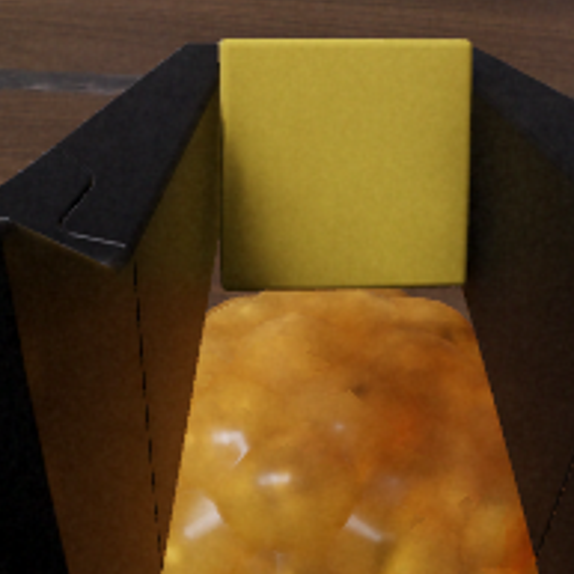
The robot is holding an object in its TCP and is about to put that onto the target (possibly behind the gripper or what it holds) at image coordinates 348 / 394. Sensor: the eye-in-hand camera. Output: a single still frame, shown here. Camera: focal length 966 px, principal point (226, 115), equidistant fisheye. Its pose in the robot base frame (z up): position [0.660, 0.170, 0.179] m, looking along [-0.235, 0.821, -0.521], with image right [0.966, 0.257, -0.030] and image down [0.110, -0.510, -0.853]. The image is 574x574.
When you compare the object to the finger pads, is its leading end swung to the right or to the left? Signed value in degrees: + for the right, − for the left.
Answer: 0
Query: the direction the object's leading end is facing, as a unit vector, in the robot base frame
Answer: [0.09, -0.45, -0.89]
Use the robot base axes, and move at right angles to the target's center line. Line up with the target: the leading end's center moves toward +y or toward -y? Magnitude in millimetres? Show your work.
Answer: Move to the right ≈ 3.1 mm, along [0.99, 0.12, 0.00]
Move away from the viewer ≈ 9.2 mm, along [-0.12, 0.99, 0.00]
y: 3.1 × 0.12 + 9.2 × 0.99 = 9.5 mm
Final answer: +y, 9.5 mm
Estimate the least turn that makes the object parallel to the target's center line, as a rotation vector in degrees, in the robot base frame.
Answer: [27, 6, 0]
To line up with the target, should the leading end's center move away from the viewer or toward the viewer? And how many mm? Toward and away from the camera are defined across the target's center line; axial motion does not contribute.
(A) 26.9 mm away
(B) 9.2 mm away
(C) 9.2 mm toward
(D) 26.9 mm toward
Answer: B
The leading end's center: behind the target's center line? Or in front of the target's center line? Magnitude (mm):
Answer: in front, 9.2 mm
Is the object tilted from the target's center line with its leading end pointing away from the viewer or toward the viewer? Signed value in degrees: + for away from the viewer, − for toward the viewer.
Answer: -27
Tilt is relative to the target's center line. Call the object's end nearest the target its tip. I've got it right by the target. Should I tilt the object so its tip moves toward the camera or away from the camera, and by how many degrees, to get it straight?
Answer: Tip away from the camera, 27°
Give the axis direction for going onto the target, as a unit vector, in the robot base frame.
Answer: [0.00, 0.00, -1.00]
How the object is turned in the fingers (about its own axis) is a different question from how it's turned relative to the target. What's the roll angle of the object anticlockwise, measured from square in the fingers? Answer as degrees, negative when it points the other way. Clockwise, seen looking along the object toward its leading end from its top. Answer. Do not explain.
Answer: 2
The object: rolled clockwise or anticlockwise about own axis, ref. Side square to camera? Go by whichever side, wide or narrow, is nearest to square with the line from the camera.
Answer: anticlockwise
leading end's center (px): (331, 263)
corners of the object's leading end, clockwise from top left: (218, 242), (417, 240), (468, 288), (221, 293)
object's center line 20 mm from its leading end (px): (333, 82)
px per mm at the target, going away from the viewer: 5.3
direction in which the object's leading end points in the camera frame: [0.00, 1.00, 0.07]
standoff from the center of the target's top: 31.3 mm
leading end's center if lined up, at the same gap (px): (361, 215)
